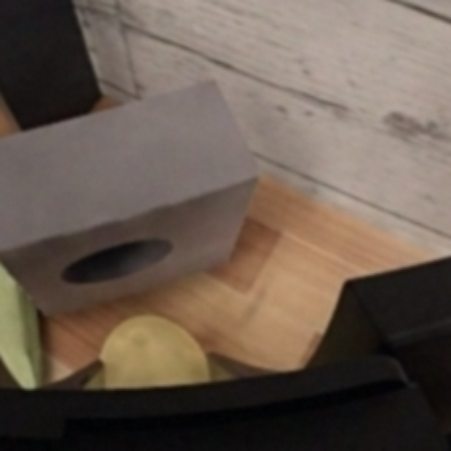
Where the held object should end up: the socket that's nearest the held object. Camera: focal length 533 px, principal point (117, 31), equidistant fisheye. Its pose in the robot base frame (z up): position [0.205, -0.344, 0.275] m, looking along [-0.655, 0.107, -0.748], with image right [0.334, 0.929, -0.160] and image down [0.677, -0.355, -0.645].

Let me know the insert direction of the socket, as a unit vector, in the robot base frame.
[-1.00, 0.06, 0.00]
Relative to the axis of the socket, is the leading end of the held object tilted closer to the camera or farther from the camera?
Closer
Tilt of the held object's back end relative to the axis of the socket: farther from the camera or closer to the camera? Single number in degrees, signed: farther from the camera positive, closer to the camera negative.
+6
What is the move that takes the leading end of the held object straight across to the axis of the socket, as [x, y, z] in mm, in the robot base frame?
[0.0, 0.5, 2.8]
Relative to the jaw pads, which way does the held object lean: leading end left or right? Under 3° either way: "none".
Left
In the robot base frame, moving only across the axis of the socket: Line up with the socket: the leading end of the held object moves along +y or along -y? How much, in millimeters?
+y, 0.5 mm
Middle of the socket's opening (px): (117, 263)
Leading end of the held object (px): (133, 317)
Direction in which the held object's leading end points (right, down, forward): [-0.29, -0.77, 0.57]
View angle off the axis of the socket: 72°
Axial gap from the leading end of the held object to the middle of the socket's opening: 17.5 mm
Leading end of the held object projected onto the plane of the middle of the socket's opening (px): (117, 266)
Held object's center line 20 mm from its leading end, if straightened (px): (154, 378)
